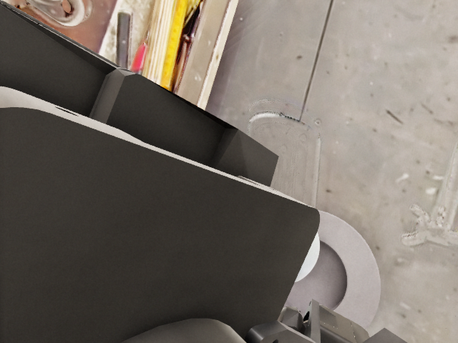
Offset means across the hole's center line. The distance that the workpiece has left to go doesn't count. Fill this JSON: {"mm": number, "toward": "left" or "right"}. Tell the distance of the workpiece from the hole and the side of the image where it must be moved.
{"mm": 18.8, "toward": "right"}
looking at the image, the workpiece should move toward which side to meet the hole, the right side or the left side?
the right side
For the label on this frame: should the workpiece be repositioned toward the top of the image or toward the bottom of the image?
Bottom
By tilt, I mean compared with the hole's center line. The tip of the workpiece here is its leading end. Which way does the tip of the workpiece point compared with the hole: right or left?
Right
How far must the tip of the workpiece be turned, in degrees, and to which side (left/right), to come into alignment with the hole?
11 degrees, left
